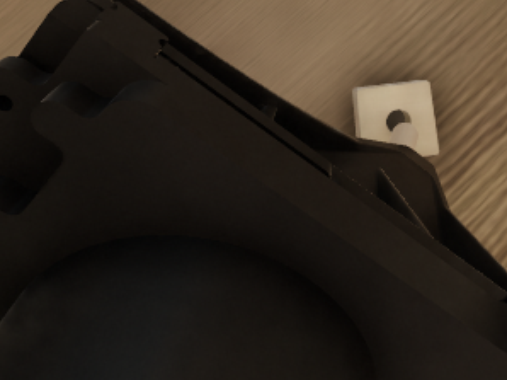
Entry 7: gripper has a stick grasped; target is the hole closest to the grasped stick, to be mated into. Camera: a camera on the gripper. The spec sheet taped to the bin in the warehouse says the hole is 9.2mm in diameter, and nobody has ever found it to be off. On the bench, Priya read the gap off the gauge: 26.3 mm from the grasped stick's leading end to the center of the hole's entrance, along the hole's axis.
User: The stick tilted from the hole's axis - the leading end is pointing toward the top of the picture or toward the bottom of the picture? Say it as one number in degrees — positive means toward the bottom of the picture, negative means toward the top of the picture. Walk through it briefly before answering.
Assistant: Leading end at [405, 134]
10 mm back along its center line: [401, 146]
If it were straight, that would be at [410, 137]
The difference has a component of 9.6 px toward the bottom of the picture
At about 3.08 px/mm, that's 9.6 / 3.08 = 3.1 mm
Its tail end leans asin(3.1 / 10) = 18° that way, so its leading end points toward the top of the picture
Answer: -18
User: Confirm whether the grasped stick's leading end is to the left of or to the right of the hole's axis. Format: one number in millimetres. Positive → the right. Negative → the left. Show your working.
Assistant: Leading end at [405, 134], hole at [398, 121]
Gap along the axis ≈ 26.3 mm
Pushed straight in, it lands at [393, 127]
Its miss has a component of 5.7 px to the left
Scale that way ≈ 2.57 px/mm
Offset = 5.7 / 2.57 = 2.2 mm
Answer: -2.2
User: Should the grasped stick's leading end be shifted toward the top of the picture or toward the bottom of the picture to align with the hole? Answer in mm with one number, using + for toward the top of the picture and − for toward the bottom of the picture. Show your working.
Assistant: Leading end at [405, 134], hole at [398, 121]
Gap along the axis ≈ 26.3 mm
Pushed straight in, it lands at [393, 127]
Its miss has a component of 5.7 px toward the bottom of the picture
Scale that way ≈ 2.63 px/mm
Offset = 5.7 / 2.63 = 2.2 mm
Answer: +2.2
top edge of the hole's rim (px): [398, 109]
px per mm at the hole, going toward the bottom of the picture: 2.6
